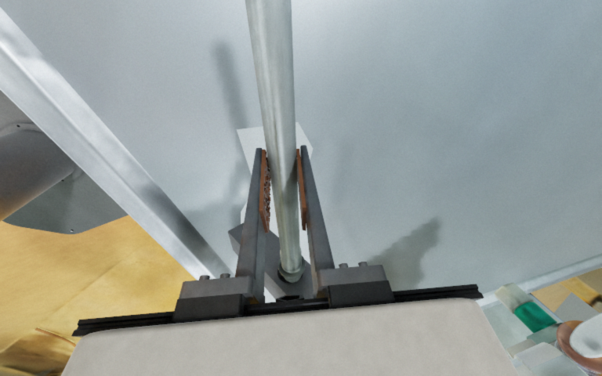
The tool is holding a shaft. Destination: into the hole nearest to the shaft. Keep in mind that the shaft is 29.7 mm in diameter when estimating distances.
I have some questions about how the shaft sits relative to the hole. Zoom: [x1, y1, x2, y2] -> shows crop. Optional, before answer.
[230, 210, 350, 330]
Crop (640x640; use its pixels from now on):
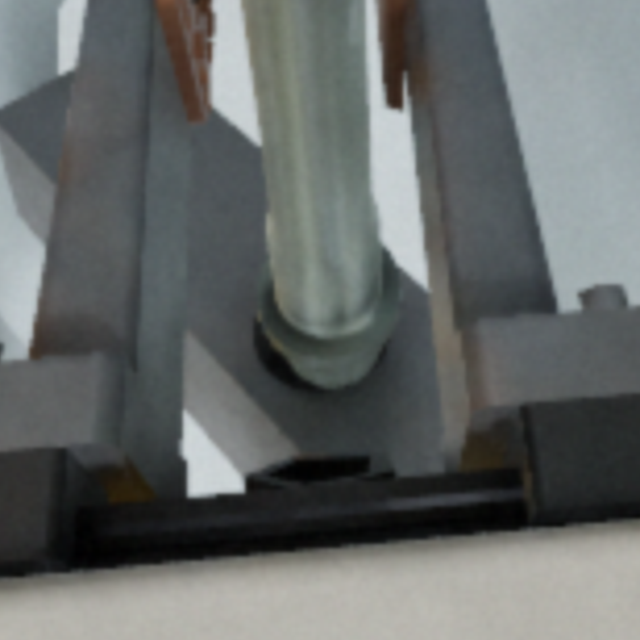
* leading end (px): [333, 341]
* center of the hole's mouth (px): [322, 328]
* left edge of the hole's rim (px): [252, 335]
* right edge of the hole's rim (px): [390, 321]
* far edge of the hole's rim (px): [318, 271]
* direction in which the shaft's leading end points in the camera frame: [0.02, 0.75, 0.66]
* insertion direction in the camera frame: [0.02, 0.84, 0.54]
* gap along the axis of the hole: 1.8 mm
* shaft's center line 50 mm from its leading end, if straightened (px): [322, 182]
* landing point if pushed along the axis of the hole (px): [334, 346]
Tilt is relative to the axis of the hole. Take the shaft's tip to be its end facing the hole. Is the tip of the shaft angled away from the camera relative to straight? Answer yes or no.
yes
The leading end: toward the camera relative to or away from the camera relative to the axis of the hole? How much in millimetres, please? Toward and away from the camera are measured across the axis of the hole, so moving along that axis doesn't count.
toward, 5.0 mm
